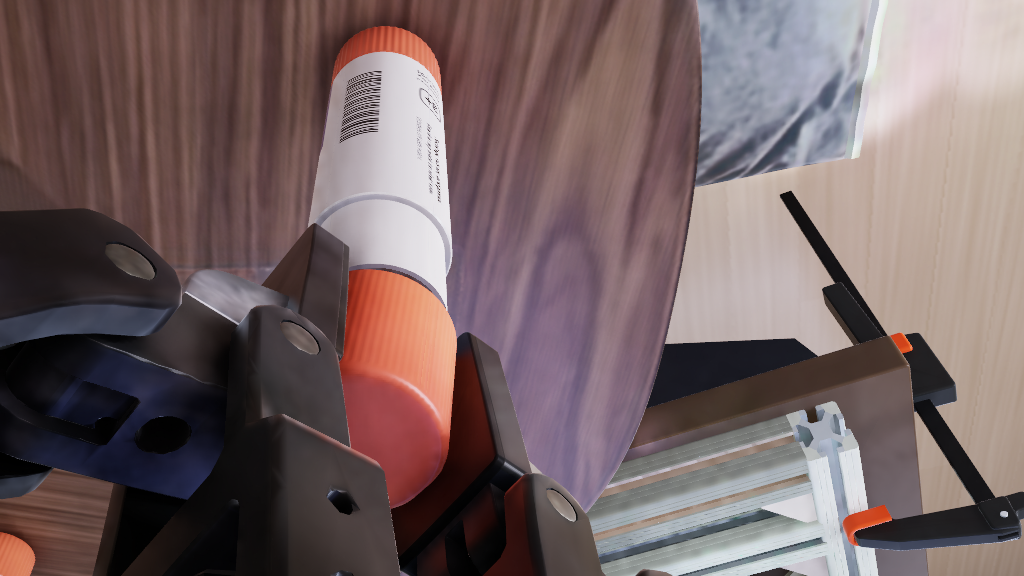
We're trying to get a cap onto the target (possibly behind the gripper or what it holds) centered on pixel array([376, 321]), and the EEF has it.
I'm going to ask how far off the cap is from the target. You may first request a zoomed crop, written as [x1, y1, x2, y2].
[240, 180, 570, 510]
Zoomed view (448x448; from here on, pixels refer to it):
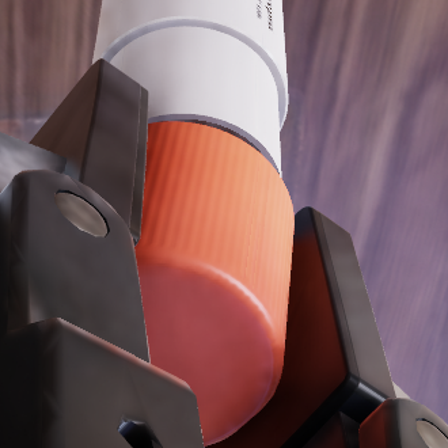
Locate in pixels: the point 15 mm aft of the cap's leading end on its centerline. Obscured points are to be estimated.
(164, 297)
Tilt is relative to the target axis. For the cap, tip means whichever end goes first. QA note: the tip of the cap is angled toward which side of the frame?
Right
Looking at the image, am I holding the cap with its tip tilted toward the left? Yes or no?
No
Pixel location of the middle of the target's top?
(184, 192)
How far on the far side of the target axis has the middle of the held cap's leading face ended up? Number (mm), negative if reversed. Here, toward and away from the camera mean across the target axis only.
-1
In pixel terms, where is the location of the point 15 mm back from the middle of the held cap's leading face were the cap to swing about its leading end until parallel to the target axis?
(176, 308)
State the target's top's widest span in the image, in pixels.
197
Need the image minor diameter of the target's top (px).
150
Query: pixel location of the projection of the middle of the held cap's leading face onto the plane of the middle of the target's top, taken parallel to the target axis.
(182, 188)
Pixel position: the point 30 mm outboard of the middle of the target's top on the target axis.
(176, 377)
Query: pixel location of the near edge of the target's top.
(188, 112)
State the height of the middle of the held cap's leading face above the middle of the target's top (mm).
6
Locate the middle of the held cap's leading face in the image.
(180, 218)
